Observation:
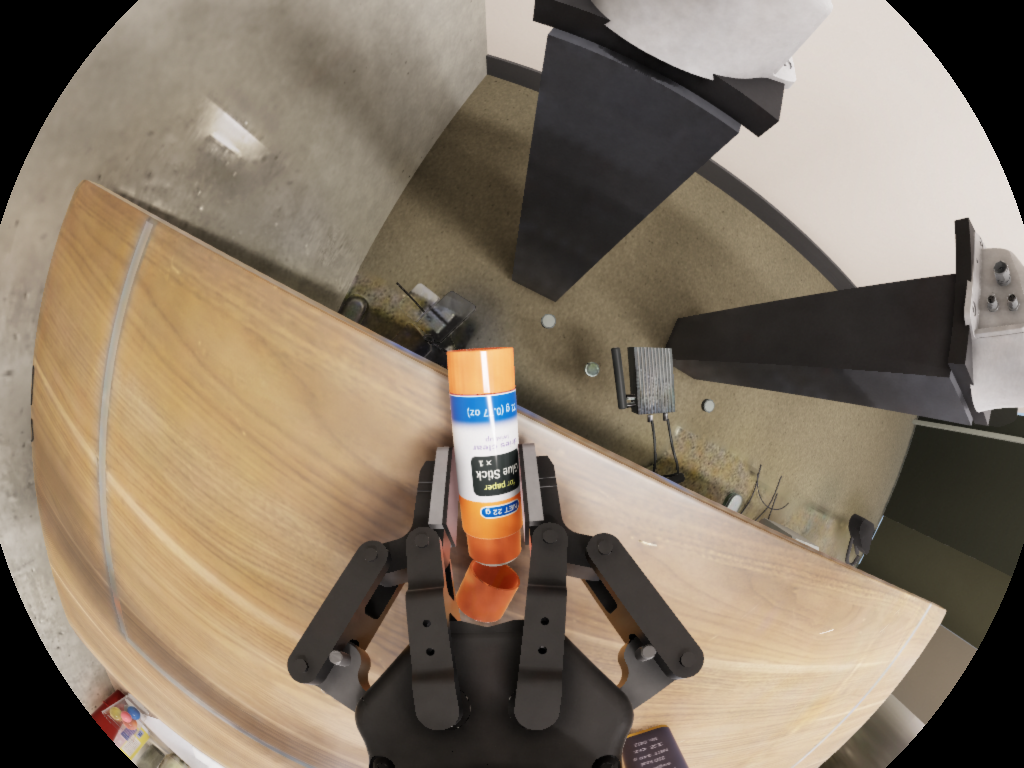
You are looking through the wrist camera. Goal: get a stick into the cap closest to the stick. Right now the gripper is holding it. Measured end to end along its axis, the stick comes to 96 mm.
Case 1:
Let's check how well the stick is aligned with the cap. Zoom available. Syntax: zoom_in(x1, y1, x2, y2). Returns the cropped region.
zoom_in(330, 360, 660, 690)
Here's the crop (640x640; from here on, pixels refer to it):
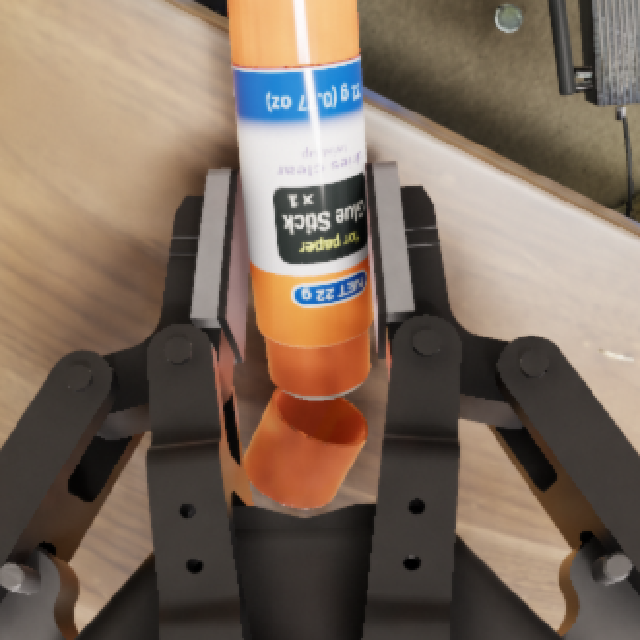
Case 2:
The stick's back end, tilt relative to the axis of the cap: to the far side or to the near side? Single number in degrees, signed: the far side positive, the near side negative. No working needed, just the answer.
-9
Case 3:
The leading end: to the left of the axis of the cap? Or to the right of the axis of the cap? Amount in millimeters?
Left, 4.3 mm
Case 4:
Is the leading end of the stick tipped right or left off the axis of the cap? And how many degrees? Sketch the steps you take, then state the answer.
Leading end at (320, 376)
50 mm back along its center line: (304, 186)
If it were straight, that would be at (402, 198)
The difference has a component of 92.0 px left
At about 4.47 px/mm, that's 92.0 / 4.47 = 20.6 mm
Its back end leans asin(20.6 / 50) = 24° that way, so its leading end points right
Final answer: Right, 24°
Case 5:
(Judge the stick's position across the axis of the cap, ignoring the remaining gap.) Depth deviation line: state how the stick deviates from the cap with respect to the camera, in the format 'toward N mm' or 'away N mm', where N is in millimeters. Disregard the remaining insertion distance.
toward 8.5 mm
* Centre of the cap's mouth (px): (320, 413)
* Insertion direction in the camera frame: [-0.38, 0.92, 0.06]
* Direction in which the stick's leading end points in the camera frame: [0.05, 0.99, 0.13]
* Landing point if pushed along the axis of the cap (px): (298, 422)
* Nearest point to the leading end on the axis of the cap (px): (342, 369)
